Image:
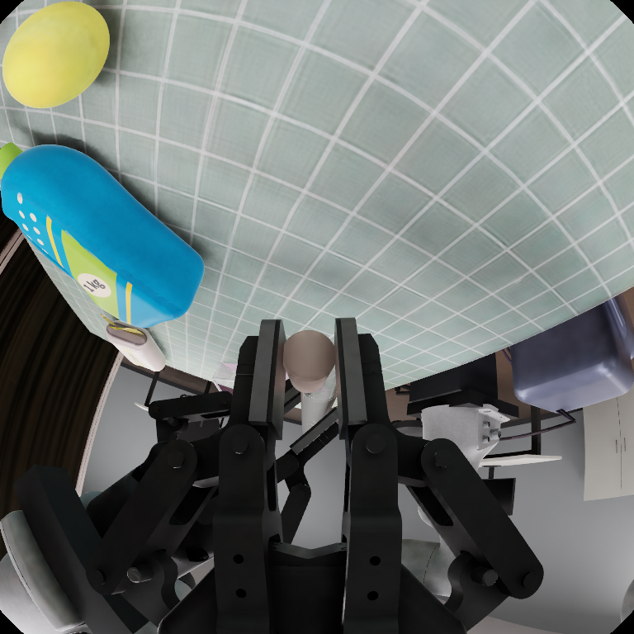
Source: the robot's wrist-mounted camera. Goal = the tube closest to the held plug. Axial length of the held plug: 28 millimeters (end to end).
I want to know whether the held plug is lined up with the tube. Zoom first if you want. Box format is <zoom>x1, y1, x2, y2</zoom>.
<zoom>230, 310, 350, 430</zoom>
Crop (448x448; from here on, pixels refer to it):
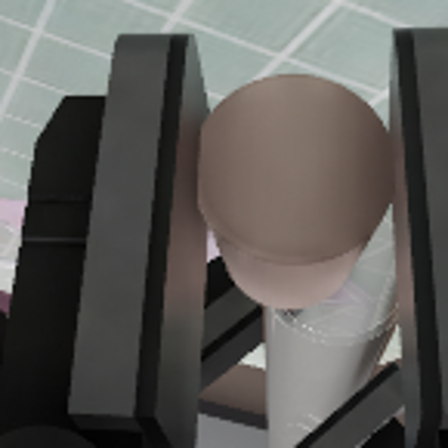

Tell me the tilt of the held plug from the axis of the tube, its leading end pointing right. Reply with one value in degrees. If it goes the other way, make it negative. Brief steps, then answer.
Leading end at [289, 247]
20 mm back along its center line: [292, 190]
If it were straight, that would be at [291, 190]
The difference has a component of 1.2 px right
At about 9.93 px/mm, that's 1.2 / 9.93 = 0.1 mm
Its tail end leans asin(0.1 / 20) = 0° that way
So: 0

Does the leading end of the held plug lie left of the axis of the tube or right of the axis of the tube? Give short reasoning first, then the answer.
Leading end at [289, 247], tube at [338, 265]
Gap along the axis ≈ 4.5 mm
Pushed straight in, it lands at [288, 258]
Its miss has a component of 50.6 px left
Scale that way ≈ 8.26 px/mm
Offset = 50.6 / 8.26 = 6.1 mm
So: left

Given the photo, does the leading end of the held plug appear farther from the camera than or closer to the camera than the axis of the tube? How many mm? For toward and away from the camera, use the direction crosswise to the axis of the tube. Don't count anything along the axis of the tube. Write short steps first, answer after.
Leading end at [289, 247], tube at [338, 265]
Gap along the axis ≈ 4.5 mm
Pushed straight in, it lands at [288, 258]
Its miss has a component of 1.7 px farther from the camera
Scale that way ≈ 7.88 px/mm
Offset = 1.7 / 7.88 = 0.2 mm
So: farther, 0.2 mm
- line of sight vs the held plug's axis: 17°
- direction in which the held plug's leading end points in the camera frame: [-0.05, 0.47, 0.88]
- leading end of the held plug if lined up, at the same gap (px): [340, 255]
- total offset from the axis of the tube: 6.1 mm
